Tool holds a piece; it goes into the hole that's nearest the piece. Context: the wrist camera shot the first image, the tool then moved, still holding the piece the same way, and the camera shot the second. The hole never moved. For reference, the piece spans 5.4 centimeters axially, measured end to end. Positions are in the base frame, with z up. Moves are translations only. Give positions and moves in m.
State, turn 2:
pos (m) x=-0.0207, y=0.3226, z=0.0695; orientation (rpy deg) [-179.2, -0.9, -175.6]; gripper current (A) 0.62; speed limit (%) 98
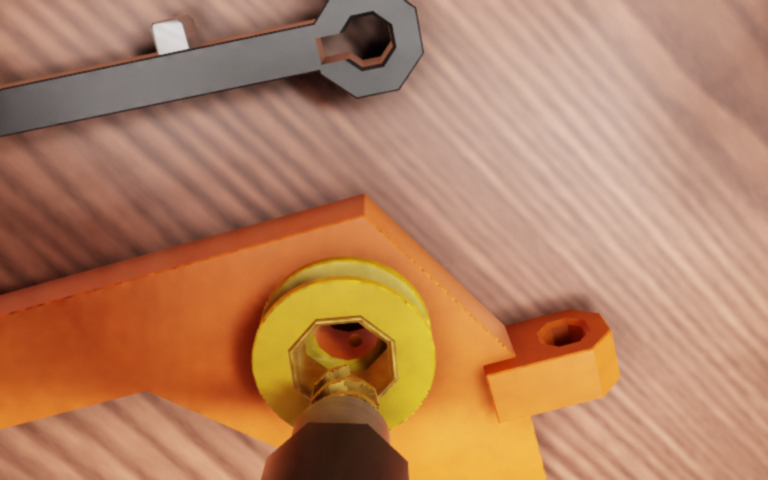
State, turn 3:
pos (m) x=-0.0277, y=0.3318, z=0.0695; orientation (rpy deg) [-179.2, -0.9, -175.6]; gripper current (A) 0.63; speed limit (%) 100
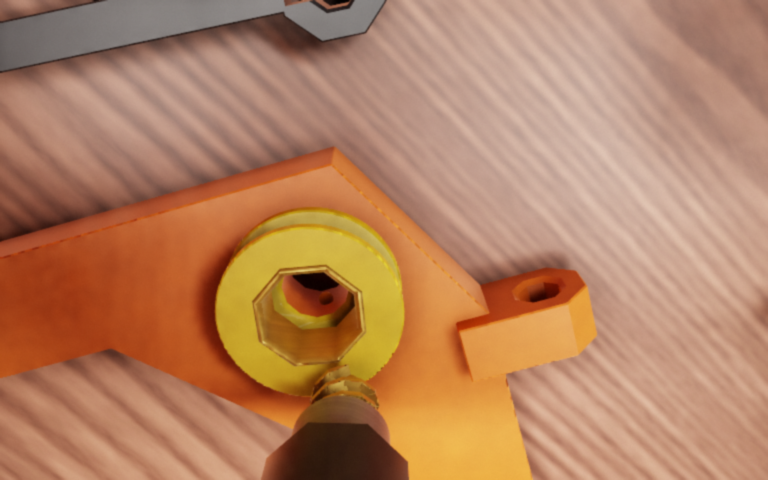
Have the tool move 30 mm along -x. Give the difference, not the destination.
x=-0.0300, y=0.0000, z=0.0000
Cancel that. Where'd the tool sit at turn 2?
x=-0.0207, y=0.3226, z=0.0695
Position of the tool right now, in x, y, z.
x=-0.0277, y=0.3318, z=0.0695
